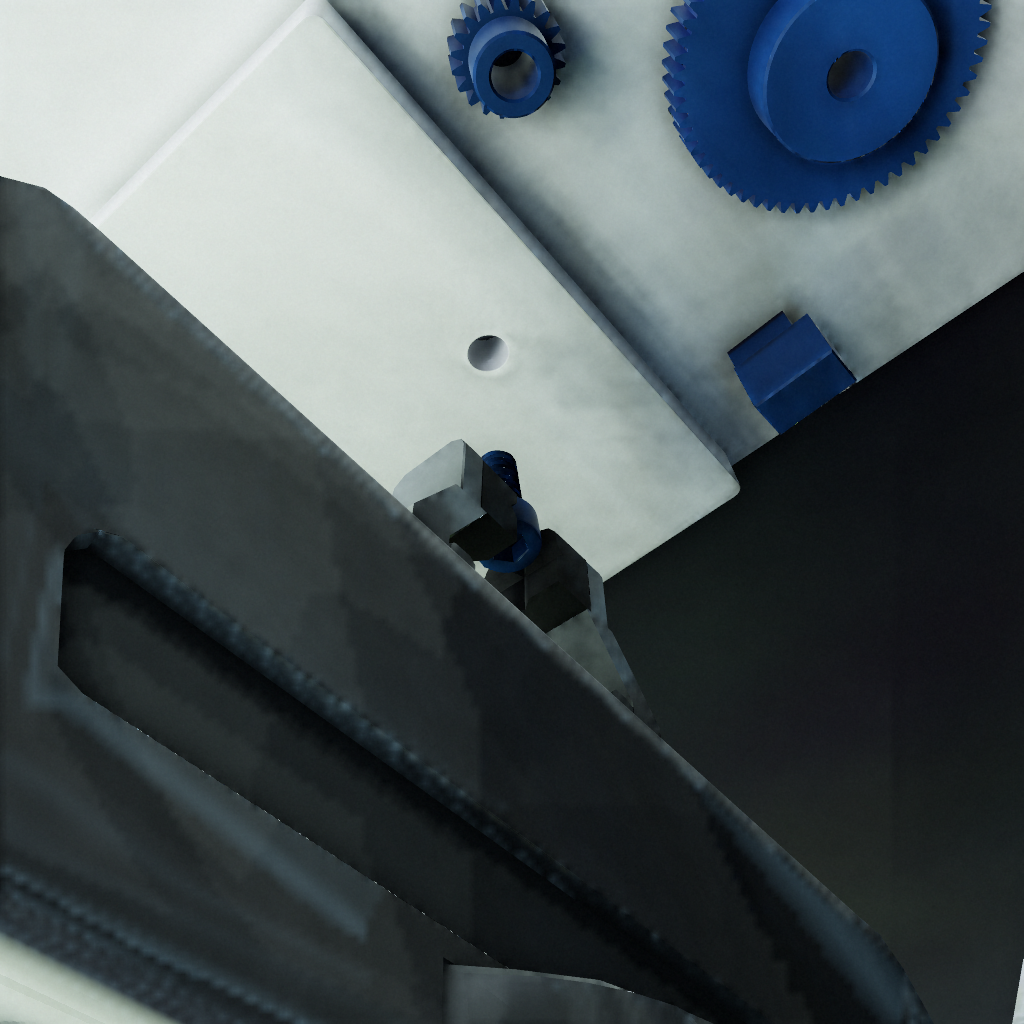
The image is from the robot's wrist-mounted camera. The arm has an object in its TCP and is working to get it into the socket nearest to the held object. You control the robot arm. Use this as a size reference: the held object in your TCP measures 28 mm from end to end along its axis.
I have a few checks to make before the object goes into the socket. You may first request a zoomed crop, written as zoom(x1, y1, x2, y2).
zoom(390, 300, 610, 520)
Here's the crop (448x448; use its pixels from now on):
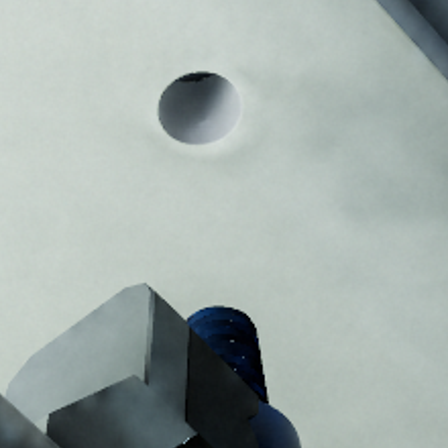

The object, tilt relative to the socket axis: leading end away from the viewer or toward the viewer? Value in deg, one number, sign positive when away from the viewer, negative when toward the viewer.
5

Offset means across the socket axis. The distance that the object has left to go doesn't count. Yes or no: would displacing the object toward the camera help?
Yes

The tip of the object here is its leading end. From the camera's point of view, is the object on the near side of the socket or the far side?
The far side.

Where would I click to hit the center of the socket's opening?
(200, 109)

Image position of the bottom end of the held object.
(217, 336)

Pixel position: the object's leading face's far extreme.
(223, 369)

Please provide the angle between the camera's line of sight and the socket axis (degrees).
31 degrees

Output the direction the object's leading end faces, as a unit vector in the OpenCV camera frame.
[-0.08, -0.57, 0.82]

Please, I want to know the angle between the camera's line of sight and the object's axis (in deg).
32 degrees

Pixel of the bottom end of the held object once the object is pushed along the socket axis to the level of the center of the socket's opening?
(190, 176)

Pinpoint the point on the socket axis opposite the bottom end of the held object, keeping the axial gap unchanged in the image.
(228, 265)
